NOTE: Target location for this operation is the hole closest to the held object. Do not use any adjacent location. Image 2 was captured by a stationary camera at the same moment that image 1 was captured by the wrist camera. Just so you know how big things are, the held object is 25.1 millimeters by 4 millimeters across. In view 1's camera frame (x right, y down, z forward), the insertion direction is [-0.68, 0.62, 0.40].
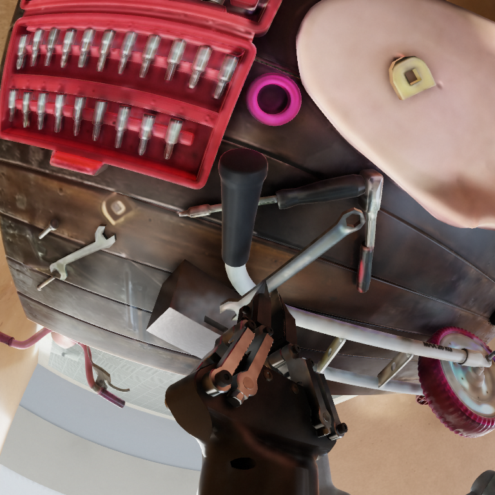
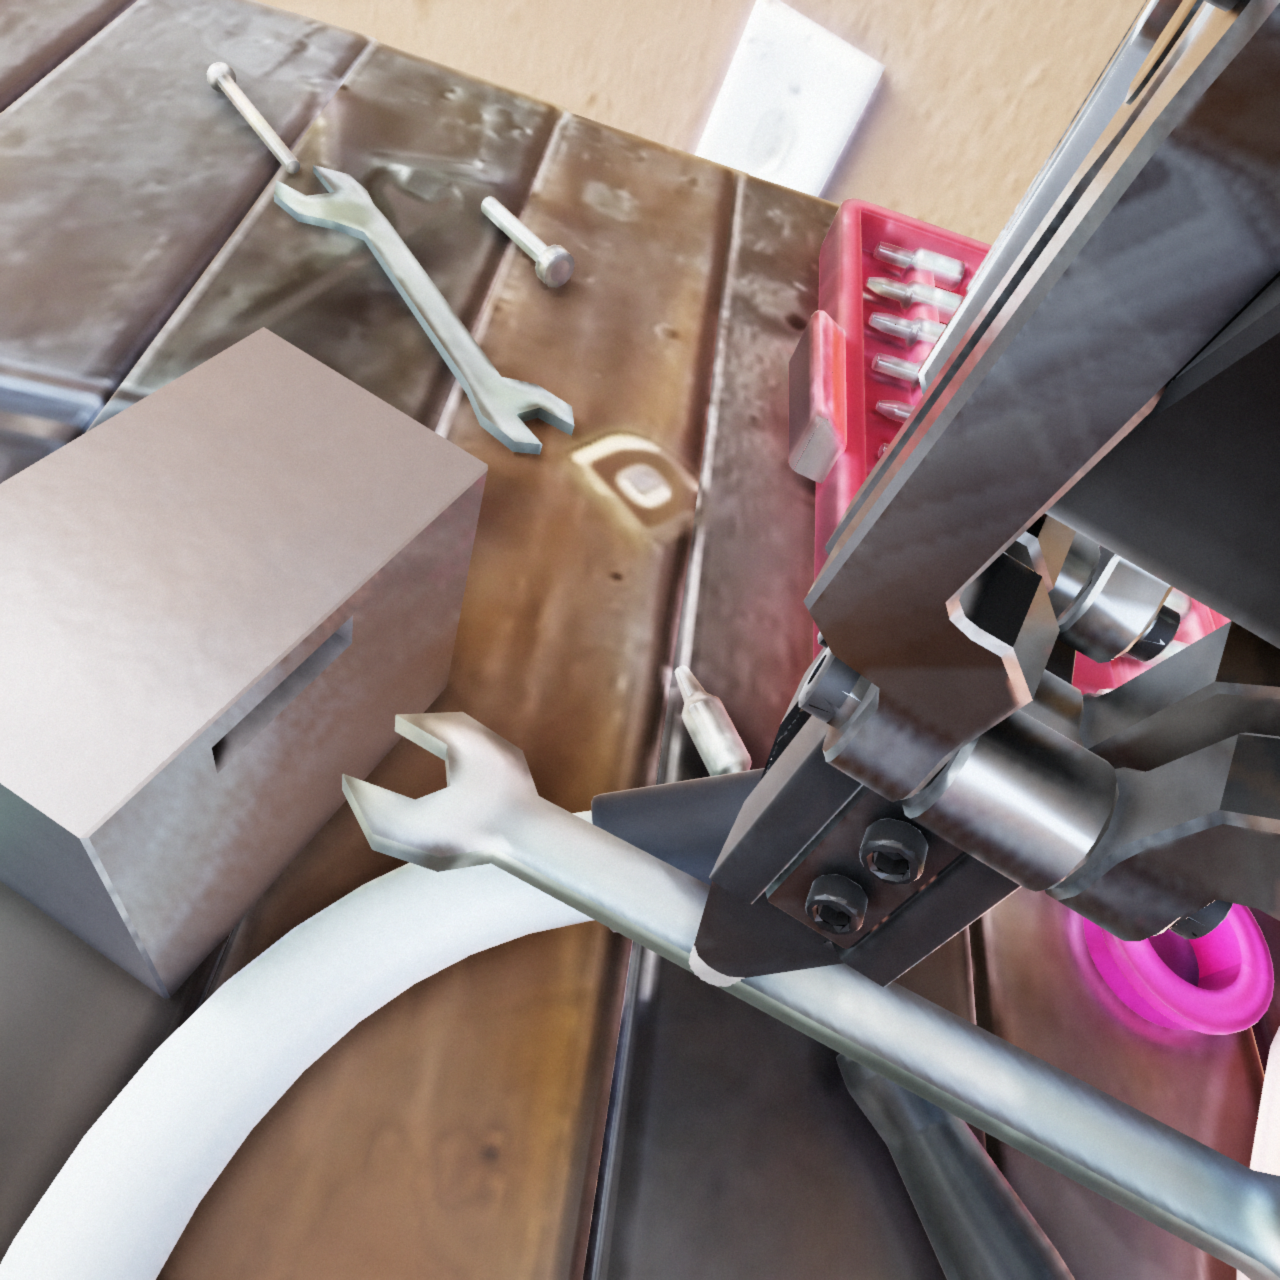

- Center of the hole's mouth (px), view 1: (216,325)
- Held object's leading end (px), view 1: (225,315)
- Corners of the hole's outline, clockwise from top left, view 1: (204,315), (228,328), (228,334), (203,321)
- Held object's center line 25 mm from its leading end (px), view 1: (242,303)
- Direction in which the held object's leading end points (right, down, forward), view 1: [-0.65, 0.58, 0.50]
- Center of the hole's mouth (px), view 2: (288,691)
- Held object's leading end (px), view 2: (369,749)
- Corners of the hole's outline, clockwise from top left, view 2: (211,747), (353,614), (352,643), (217,773)
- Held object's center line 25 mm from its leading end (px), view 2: (515,829)
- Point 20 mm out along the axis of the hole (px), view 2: (399,764)
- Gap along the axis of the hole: 14.4 mm
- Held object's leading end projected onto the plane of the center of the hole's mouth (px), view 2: (291,697)
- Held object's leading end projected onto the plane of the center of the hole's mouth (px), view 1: (216,322)

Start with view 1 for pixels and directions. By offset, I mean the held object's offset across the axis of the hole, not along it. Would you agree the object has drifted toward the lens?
No

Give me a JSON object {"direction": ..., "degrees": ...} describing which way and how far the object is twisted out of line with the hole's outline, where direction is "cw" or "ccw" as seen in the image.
{"direction": "cw", "degrees": 7}

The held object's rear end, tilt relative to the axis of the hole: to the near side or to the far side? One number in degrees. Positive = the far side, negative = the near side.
-6

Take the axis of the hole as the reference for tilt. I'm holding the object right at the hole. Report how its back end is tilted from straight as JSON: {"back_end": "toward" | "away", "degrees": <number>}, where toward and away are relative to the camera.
{"back_end": "toward", "degrees": 6}

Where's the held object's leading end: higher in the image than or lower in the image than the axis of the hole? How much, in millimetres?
1.9 mm higher

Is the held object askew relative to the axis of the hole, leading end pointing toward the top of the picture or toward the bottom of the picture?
Up
